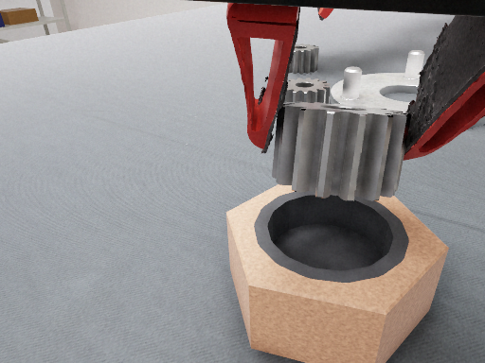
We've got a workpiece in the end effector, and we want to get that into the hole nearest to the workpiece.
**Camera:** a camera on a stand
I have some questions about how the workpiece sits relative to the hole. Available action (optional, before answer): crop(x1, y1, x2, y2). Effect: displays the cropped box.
crop(190, 40, 480, 330)
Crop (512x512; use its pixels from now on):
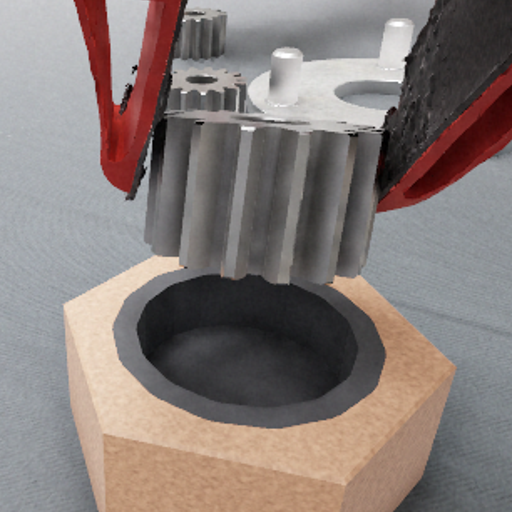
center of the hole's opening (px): (244, 331)
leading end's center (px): (250, 251)
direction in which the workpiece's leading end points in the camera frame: [-0.06, 0.96, 0.27]
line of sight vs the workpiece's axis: 75.4°
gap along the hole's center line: 17.8 mm
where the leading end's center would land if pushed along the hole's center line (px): (243, 323)
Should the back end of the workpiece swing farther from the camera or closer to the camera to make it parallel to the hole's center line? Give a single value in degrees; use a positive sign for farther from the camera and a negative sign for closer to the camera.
-15.8
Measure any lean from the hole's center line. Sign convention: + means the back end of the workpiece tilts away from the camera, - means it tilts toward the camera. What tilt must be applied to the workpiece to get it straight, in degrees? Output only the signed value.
-15.8
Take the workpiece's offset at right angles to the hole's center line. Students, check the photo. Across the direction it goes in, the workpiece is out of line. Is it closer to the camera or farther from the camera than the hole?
Farther
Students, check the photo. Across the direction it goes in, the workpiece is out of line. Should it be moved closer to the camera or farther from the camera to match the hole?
Closer
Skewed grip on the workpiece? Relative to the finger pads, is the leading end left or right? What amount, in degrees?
0.3° right
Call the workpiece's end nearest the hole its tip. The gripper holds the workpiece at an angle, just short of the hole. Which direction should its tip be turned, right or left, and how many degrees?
Right, 1.9 degrees
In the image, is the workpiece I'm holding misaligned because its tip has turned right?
No
